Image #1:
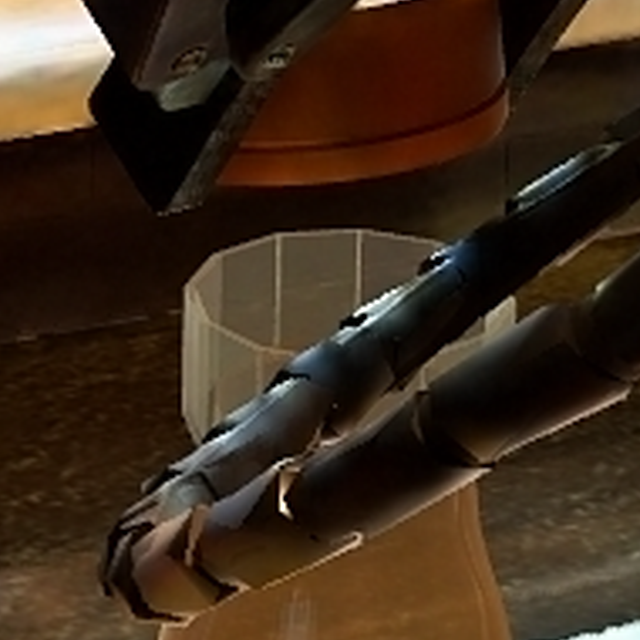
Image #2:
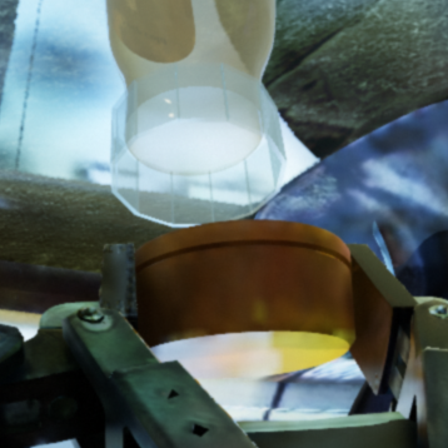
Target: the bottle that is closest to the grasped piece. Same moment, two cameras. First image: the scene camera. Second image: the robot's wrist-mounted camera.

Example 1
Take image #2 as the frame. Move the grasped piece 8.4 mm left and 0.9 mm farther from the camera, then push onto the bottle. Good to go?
No. Swing the grasped piece's rear end 10° closer to the camera, pivoting on its leading end. Then make that move, and slide it straight on.
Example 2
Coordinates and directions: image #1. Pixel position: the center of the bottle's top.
(350, 294)
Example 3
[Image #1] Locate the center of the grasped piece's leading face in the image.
(322, 134)
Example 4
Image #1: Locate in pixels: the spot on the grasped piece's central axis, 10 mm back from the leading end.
(317, 66)
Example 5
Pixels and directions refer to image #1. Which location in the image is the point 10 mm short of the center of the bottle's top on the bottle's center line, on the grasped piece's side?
(352, 231)
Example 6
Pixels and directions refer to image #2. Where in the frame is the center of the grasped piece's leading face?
(238, 263)
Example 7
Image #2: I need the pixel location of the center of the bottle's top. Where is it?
(198, 178)
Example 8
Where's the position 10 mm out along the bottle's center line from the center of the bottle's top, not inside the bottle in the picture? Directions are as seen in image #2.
(200, 208)
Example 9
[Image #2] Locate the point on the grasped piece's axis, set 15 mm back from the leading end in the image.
(241, 322)
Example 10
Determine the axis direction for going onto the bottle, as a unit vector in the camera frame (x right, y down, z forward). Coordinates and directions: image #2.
[-0.01, -0.80, 0.61]
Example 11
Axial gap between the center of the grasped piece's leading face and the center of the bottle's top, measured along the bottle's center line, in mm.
27.9 mm
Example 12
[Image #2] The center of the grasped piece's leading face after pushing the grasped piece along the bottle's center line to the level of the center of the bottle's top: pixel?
(229, 173)
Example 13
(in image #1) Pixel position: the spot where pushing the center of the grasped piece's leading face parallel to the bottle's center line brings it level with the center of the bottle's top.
(317, 313)
